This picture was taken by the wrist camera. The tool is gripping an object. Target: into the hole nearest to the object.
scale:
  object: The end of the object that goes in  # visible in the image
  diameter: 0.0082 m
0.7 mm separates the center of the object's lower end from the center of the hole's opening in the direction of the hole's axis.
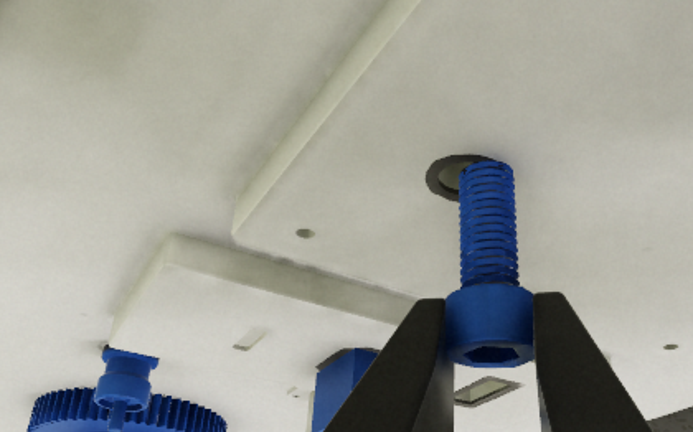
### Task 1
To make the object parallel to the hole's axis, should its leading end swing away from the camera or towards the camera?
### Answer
away
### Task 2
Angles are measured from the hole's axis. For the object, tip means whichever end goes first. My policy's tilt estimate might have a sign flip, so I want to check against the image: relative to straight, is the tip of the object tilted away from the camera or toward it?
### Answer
The tip is tilted toward the camera.
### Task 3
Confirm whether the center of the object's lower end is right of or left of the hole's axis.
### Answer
right
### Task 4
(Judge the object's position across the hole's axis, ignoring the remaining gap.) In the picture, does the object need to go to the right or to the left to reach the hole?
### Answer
It needs to go to the left.
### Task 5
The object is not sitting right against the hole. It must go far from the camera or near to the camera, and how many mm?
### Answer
Far from the camera, by 2 mm.
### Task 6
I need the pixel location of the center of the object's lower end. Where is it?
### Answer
(486, 174)
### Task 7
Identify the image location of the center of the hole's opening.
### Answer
(466, 179)
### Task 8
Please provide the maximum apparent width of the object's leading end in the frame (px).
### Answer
56 px
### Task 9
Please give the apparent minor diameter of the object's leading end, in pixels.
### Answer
28 px
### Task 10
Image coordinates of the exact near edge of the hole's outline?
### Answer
(465, 162)
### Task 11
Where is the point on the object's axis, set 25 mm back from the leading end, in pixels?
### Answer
(491, 332)
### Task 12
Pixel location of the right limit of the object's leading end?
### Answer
(514, 173)
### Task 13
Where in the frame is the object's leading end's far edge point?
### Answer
(486, 188)
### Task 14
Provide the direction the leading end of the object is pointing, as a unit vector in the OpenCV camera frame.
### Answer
[0.01, -0.91, 0.42]
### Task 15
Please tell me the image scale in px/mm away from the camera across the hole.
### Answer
3.8
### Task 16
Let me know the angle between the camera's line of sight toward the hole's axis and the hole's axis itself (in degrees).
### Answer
55 degrees
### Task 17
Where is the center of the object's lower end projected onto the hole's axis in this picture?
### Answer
(466, 182)
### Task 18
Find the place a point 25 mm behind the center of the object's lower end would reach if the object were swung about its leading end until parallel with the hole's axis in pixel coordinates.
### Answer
(490, 327)
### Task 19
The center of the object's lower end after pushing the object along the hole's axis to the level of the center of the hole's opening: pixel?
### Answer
(486, 171)
